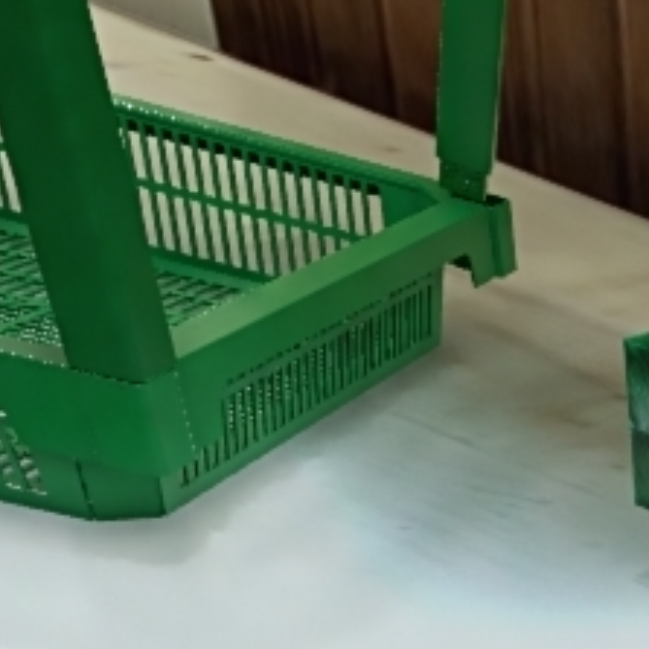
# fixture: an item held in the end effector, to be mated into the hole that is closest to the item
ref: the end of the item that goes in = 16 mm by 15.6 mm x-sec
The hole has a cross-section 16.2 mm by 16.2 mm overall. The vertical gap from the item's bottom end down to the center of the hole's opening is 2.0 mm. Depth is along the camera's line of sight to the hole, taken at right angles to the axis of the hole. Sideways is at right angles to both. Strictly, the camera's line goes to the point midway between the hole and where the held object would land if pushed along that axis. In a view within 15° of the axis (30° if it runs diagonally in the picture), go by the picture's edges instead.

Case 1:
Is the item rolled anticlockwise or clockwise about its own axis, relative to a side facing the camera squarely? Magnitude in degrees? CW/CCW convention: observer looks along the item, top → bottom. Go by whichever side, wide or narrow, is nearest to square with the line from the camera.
Unclear from this view: somewhere between 25 degrees clockwise and 5 degrees anticlockwise. A closer look or another angle would help.

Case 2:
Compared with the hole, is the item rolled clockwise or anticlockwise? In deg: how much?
Hard to tell from this view: probably between 3 degrees anticlockwise and 33 degrees anticlockwise. A closer look or another angle would help.

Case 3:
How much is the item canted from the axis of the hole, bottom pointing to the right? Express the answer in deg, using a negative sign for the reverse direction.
-10

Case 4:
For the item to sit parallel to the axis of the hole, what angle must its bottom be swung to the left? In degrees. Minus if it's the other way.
-10

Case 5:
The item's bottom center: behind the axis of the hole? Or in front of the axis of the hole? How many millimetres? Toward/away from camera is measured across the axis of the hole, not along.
Unclear from this view: probably between 10 mm in front and 6 mm behind. I'd look again from closer, or from another side.

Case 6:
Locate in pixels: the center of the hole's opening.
[477, 197]

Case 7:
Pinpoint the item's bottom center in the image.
[463, 189]

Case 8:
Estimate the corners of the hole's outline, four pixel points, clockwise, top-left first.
[447, 195], [464, 187], [507, 198], [491, 206]

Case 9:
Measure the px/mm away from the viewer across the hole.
0.7

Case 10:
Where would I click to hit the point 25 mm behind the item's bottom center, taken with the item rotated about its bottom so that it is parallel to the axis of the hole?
[454, 116]

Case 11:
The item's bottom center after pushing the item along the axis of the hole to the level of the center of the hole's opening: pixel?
[463, 194]
